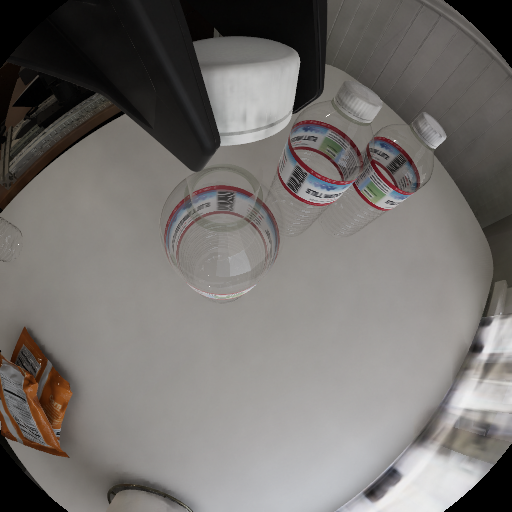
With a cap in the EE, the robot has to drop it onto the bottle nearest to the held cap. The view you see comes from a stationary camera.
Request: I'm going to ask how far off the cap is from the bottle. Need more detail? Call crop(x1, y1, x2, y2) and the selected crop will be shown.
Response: crop(120, 20, 380, 280)
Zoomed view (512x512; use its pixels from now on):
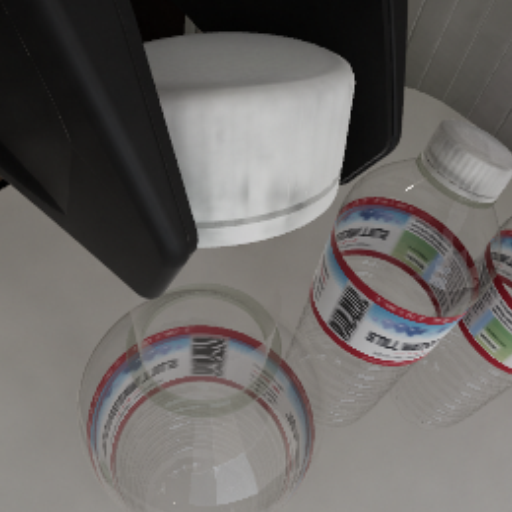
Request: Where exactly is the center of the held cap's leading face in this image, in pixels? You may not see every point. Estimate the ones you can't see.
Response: (214, 172)
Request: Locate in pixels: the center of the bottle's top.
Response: (204, 341)
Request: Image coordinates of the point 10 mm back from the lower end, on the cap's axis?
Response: (210, 95)
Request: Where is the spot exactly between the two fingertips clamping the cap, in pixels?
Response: (294, 202)
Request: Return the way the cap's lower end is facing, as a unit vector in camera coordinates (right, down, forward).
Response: [-0.03, 0.36, 0.93]
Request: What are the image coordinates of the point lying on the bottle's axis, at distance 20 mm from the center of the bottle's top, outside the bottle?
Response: (206, 272)
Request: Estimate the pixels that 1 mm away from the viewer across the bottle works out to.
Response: 4.5
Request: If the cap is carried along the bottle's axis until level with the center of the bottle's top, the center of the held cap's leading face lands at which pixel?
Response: (205, 341)
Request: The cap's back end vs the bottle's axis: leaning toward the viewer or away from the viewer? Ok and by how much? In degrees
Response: Away, 6 degrees
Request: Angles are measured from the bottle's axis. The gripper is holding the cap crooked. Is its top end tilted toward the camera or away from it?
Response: away
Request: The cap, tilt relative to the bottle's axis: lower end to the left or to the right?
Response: Right
